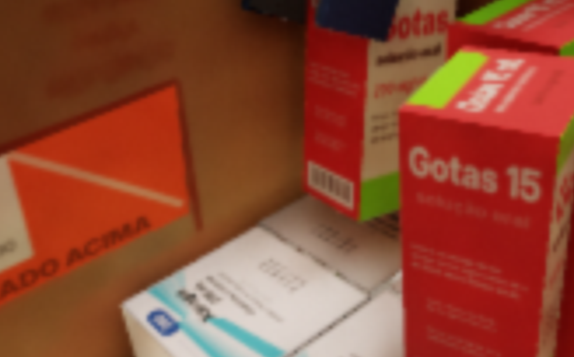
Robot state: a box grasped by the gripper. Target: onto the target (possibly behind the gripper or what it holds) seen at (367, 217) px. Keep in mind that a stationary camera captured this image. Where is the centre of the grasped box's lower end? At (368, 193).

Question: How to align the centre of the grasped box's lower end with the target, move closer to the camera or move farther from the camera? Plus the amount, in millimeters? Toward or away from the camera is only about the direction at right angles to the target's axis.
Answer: Can't tell exactly from this view: probably between 4.0 mm closer and 6.0 mm farther. I'd look again from closer, or from another side.
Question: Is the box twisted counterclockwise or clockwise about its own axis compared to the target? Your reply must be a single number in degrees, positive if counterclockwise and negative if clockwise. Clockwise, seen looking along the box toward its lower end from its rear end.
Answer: -5
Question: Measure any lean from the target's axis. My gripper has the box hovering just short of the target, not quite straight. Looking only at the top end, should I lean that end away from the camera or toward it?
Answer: Toward the camera.
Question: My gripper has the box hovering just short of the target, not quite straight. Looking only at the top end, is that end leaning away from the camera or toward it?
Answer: Away from the camera.
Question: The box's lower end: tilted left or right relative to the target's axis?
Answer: Left
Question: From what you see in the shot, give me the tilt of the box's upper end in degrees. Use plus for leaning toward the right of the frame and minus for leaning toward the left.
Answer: 6°
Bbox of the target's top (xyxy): [256, 159, 485, 293]
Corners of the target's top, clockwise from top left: (256, 222), (366, 159), (485, 211), (369, 293)
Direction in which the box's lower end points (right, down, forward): [0.01, 0.94, 0.35]
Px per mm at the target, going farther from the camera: 1.5
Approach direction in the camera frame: [0.14, 0.87, 0.47]
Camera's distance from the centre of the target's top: 27.2 cm
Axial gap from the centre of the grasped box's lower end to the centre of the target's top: 11.9 mm
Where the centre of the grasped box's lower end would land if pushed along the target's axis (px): (369, 219)
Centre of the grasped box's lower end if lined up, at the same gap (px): (366, 191)
